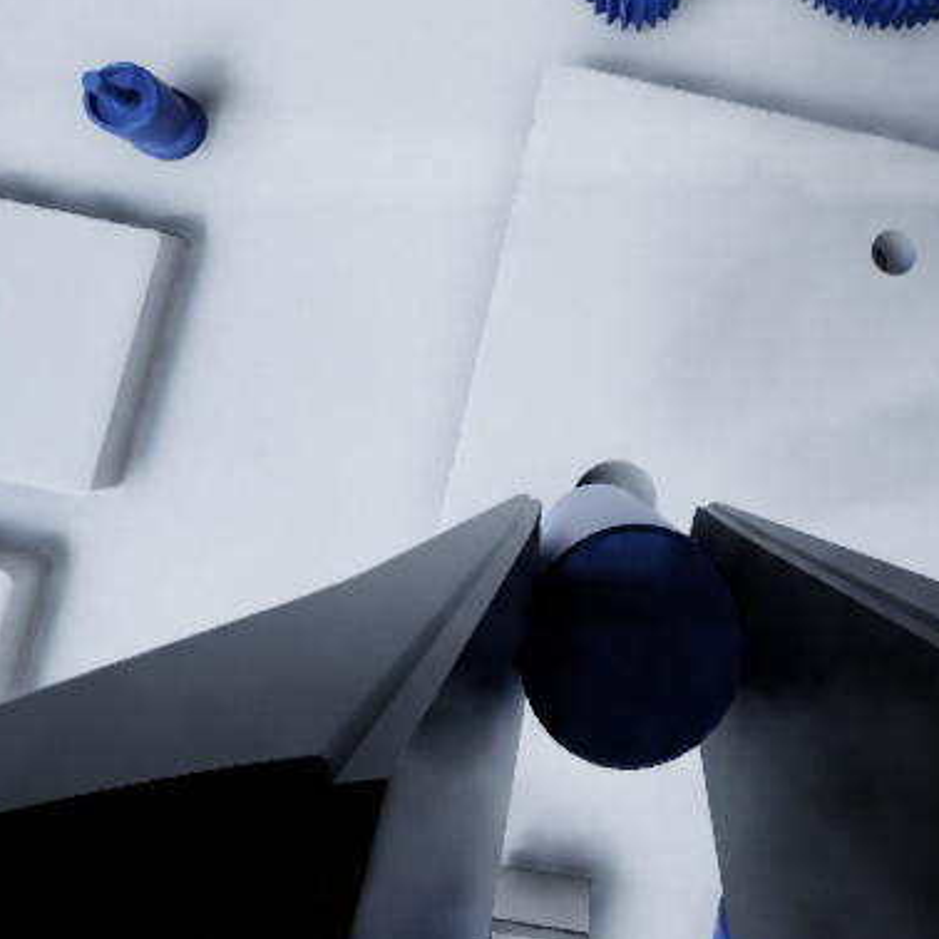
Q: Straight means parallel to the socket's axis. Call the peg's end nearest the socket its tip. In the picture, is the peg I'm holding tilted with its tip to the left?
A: Yes

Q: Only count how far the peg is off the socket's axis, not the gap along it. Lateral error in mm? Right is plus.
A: -4 mm

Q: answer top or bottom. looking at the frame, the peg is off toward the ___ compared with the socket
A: top

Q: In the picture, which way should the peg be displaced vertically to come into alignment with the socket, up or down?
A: Down

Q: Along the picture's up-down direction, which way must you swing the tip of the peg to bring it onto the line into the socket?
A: Upward
